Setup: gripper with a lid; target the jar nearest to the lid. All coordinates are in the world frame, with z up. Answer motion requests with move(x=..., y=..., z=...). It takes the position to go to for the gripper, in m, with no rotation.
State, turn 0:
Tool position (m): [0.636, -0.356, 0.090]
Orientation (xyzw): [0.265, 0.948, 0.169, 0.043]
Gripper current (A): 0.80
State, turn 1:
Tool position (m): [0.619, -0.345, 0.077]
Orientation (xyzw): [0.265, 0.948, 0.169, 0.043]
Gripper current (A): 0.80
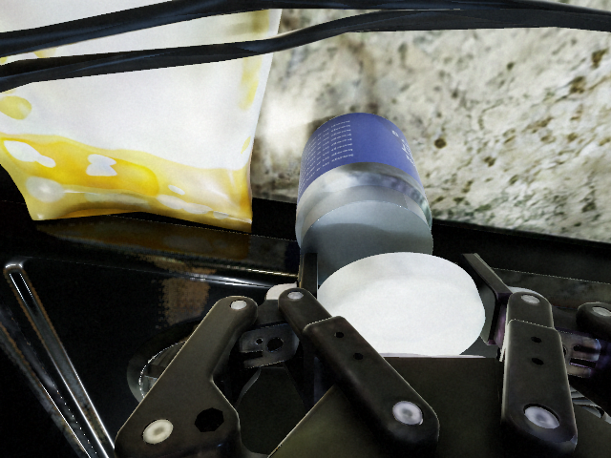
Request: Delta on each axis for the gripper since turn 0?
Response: [-0.017, 0.011, -0.013]
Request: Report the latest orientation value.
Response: [0.265, 0.948, 0.169, 0.043]
